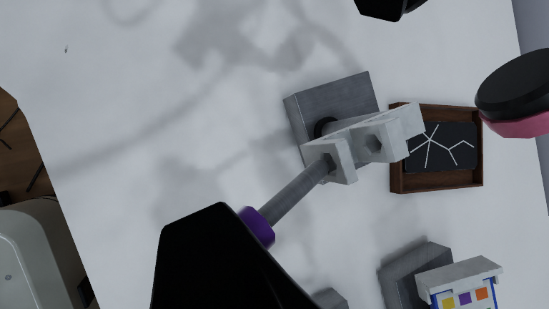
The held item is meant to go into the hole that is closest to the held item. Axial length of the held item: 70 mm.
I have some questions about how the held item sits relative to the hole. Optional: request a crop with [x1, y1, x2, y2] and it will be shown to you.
[250, 130, 350, 230]
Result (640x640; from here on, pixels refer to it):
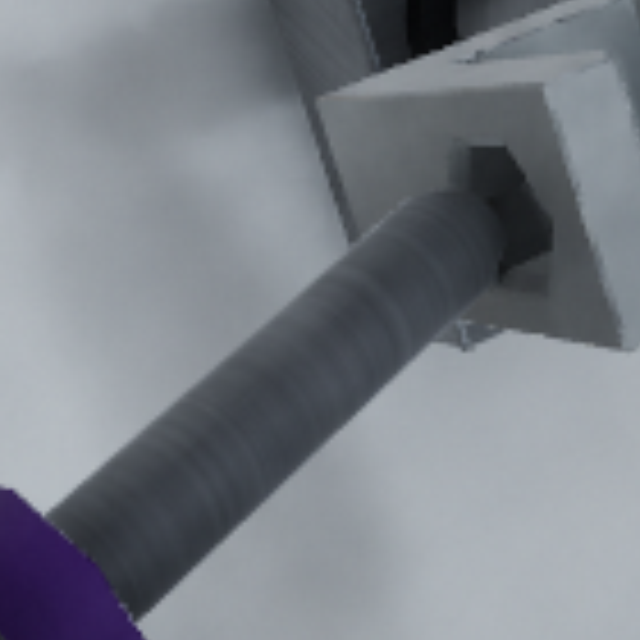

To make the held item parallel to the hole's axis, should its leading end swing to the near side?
yes

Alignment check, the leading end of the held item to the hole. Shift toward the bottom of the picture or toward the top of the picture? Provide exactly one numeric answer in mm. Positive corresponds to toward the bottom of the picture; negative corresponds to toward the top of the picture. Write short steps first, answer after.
Leading end at (472, 220), hole at (497, 214)
Gap along the axis ≈ 1.9 mm
Pushed straight in, it lands at (494, 210)
Its miss has a component of 4.1 px toward the top of the picture
Scale that way ≈ 14.9 px/mm
Offset = 4.1 / 14.9 = 0.3 mm
Final answer: 0.3

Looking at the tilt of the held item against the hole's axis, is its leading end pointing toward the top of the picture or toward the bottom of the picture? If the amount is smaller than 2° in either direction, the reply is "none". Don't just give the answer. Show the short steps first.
Leading end at (472, 220)
30 mm back along its center line: (161, 504)
If it were straight, that would be at (71, 394)
The difference has a component of 133.7 px toward the bottom of the picture
At about 16.9 px/mm, that's 133.7 / 16.9 = 7.9 mm
Its rear end leans asin(7.9 / 30) = 15° that way, so its leading end points toward the top of the picture
Final answer: up
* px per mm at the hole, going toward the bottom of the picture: 14.9
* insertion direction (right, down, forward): [0.88, -0.34, 0.33]
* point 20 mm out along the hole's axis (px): (241, 325)
